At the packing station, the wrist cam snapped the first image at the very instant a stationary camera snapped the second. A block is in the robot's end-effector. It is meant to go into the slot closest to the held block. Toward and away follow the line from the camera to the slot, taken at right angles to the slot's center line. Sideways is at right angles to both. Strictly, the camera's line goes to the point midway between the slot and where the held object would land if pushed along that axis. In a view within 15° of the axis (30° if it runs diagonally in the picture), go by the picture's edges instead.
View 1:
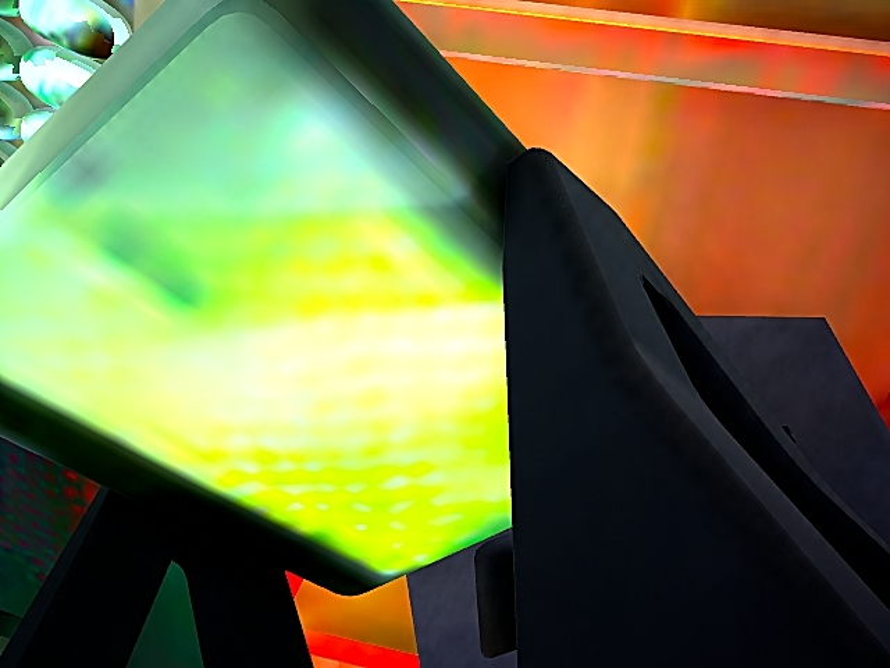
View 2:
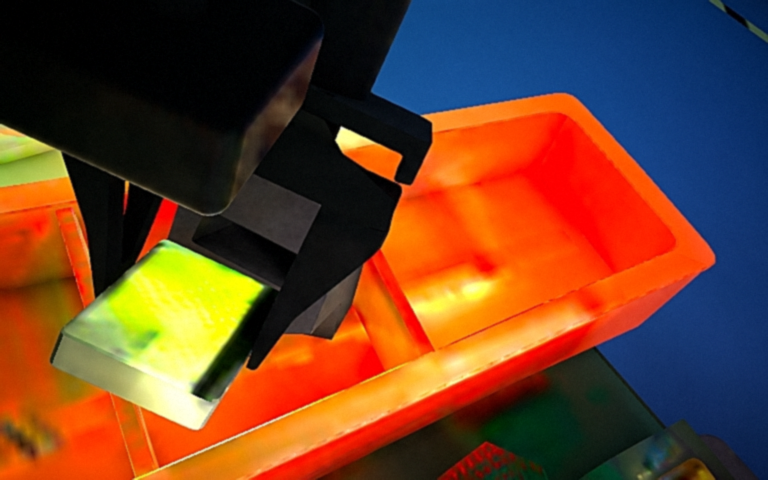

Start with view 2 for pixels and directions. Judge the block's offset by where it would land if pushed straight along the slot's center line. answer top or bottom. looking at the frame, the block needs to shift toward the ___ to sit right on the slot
top
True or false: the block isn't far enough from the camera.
True
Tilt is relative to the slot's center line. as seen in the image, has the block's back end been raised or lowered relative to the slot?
it's been lowered.
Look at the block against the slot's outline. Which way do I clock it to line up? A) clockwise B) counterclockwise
B
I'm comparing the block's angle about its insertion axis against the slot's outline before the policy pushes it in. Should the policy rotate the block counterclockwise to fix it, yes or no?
Yes.
